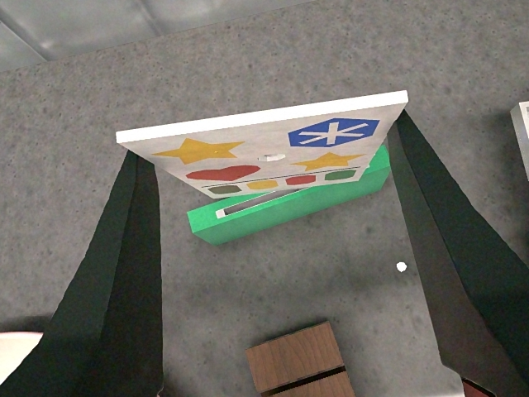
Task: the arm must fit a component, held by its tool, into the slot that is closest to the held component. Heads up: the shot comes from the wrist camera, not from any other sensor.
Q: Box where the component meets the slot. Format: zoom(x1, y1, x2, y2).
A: zoom(120, 0, 380, 260)
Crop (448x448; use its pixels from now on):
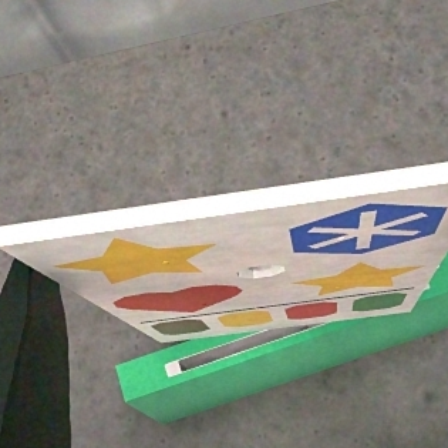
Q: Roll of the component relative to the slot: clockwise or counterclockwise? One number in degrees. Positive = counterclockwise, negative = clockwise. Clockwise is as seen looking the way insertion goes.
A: -12
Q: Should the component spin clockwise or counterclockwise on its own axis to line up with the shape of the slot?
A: Counterclockwise
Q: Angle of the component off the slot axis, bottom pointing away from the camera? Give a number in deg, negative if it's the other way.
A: 7
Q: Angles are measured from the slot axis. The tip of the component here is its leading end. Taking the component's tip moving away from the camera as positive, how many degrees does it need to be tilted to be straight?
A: -7°
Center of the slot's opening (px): [296, 326]
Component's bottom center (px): [283, 322]
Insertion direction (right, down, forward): [0.13, 0.25, 0.96]
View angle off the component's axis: 10 degrees
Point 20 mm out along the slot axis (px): [291, 306]
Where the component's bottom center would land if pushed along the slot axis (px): [284, 329]
